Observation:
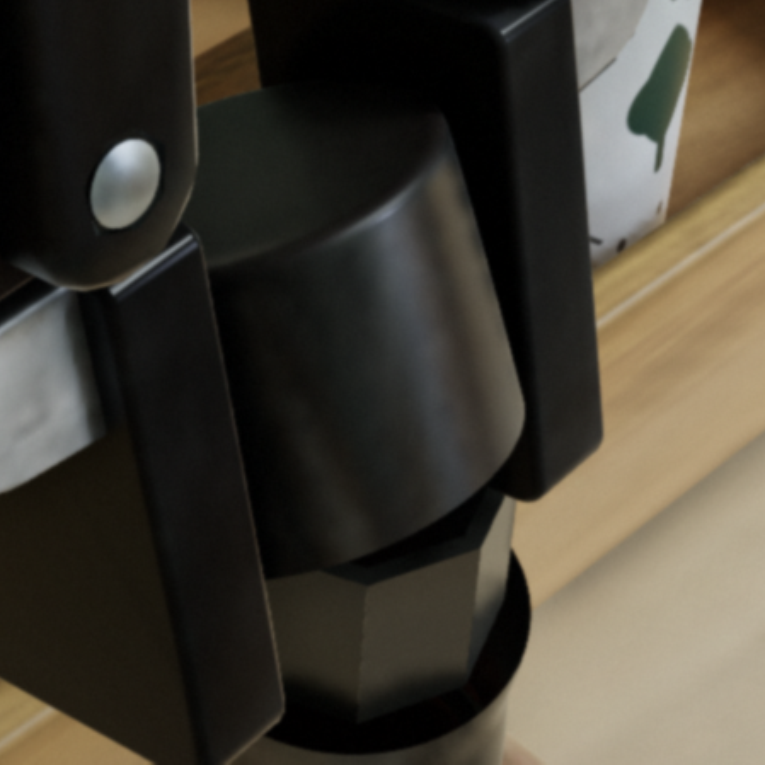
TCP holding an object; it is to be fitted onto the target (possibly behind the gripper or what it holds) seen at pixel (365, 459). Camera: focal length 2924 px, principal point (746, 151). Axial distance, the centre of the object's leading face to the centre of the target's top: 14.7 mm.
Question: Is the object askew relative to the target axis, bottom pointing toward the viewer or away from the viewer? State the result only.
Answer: Toward
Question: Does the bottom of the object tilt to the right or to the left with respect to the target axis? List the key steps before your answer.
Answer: Bottom at (324, 459)
20 mm back along its center line: (226, 179)
If it were straight, that would be at (337, 236)
The difference has a component of 116.8 px to the left
At about 17.23 px/mm, that's 116.8 / 17.23 = 6.8 mm
Its tail end leans asin(6.8 / 20) = 20° that way, so its bottom points to the right
Answer: Right
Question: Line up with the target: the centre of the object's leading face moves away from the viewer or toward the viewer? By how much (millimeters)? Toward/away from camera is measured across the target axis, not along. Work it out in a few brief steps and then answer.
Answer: Bottom at (324, 459), target at (365, 459)
Gap along the axis ≈ 14.7 mm
Pushed straight on, it lands at (316, 603)
Its miss has a component of 145.8 px toward the viewer
Scale that way ≈ 11.68 px/mm
Offset = 145.8 / 11.68 = 12.5 mm
Answer: 12.5 mm away
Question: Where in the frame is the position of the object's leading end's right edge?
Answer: (526, 408)
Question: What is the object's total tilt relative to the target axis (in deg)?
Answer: 28
